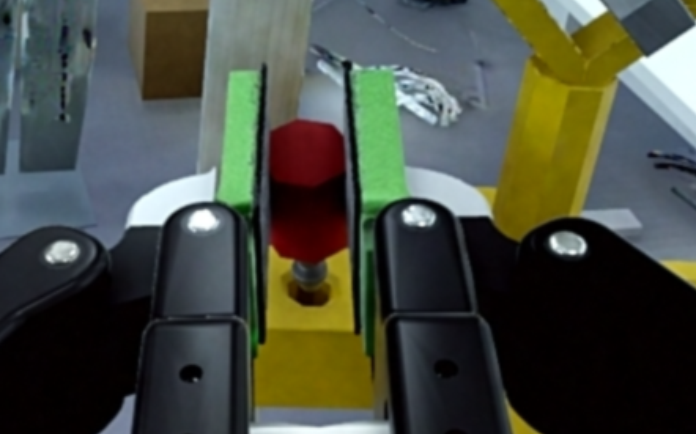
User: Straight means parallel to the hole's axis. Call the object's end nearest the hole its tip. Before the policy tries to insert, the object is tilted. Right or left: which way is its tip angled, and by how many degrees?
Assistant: Right, 6 degrees

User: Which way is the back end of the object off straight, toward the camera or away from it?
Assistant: Toward the camera, by 13°.

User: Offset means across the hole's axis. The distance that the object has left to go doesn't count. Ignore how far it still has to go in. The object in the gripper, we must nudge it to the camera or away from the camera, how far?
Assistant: Away from the camera, 2.1 mm.
